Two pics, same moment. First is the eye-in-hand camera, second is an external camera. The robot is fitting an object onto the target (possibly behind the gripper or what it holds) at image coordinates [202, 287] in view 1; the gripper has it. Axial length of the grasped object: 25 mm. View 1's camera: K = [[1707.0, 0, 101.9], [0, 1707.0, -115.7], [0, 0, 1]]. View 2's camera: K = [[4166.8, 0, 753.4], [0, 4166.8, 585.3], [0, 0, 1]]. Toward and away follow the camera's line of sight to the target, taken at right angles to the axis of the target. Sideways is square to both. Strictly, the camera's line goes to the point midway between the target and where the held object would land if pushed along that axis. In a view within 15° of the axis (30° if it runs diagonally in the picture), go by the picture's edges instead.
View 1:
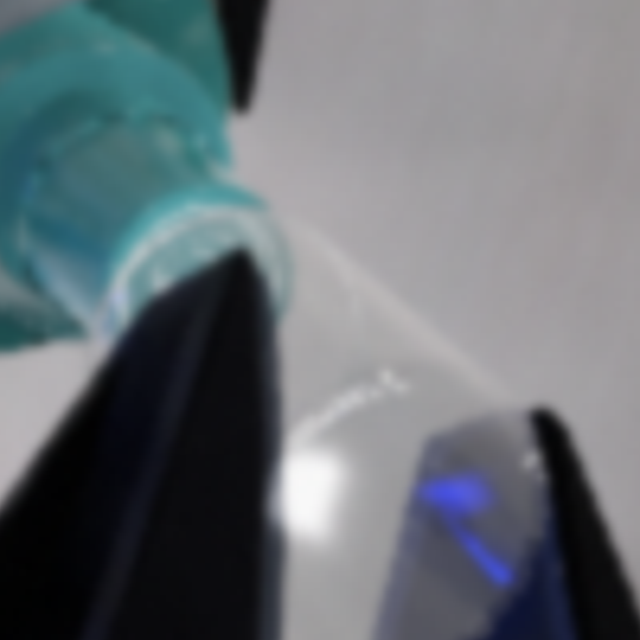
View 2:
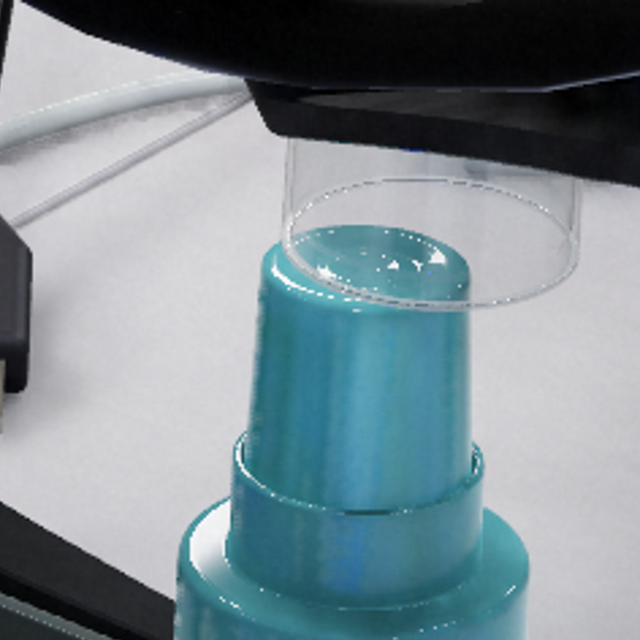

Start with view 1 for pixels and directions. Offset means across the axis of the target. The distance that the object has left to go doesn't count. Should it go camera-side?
Yes.
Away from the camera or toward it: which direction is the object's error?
Away from the camera.
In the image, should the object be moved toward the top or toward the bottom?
Top
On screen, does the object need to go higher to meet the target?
Yes
